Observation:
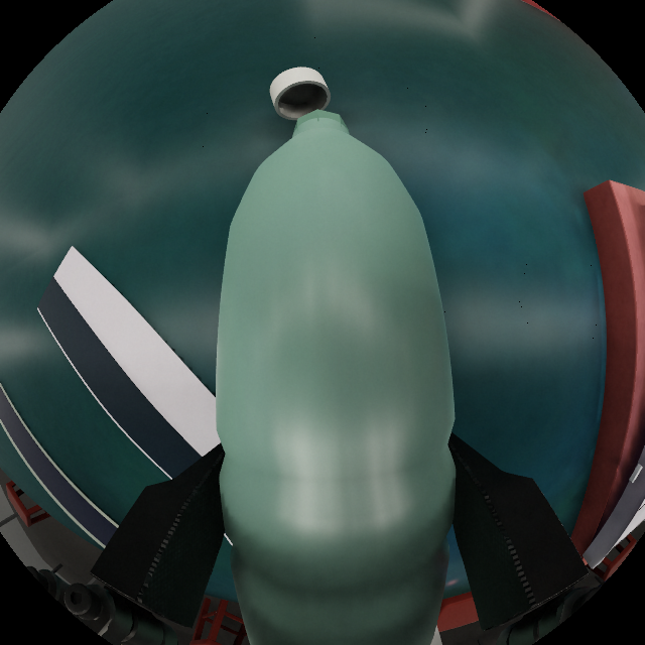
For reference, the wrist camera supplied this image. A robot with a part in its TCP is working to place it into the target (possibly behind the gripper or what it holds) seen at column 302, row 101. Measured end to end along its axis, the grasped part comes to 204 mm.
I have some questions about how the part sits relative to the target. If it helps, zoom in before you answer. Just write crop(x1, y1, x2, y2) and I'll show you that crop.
crop(190, 0, 510, 320)
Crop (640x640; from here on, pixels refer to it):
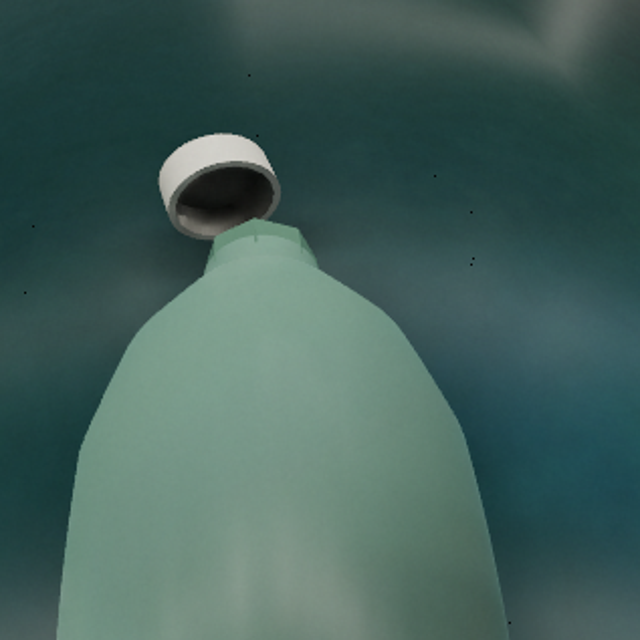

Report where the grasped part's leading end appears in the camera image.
[260, 263]

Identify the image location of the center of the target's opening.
[225, 202]

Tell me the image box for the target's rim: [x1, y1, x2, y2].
[175, 166, 272, 235]

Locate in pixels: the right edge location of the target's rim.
[273, 187]

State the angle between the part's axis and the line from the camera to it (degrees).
32.7

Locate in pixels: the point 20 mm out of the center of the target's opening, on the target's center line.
[244, 250]

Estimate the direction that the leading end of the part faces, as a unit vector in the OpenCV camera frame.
[-0.04, -0.96, 0.28]

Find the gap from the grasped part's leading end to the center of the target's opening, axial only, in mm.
31.6

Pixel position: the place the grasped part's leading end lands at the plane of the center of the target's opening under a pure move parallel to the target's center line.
[227, 183]

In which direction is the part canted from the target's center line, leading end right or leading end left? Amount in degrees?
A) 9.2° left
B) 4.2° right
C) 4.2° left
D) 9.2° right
D

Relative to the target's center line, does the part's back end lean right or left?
Left

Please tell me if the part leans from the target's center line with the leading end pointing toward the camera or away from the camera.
Away

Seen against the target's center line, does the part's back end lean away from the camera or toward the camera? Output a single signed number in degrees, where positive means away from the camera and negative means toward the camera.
-19.1

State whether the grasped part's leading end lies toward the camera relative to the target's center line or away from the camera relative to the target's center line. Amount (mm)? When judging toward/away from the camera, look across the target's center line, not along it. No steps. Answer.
6.9 mm toward

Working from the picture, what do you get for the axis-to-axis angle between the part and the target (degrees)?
21.1
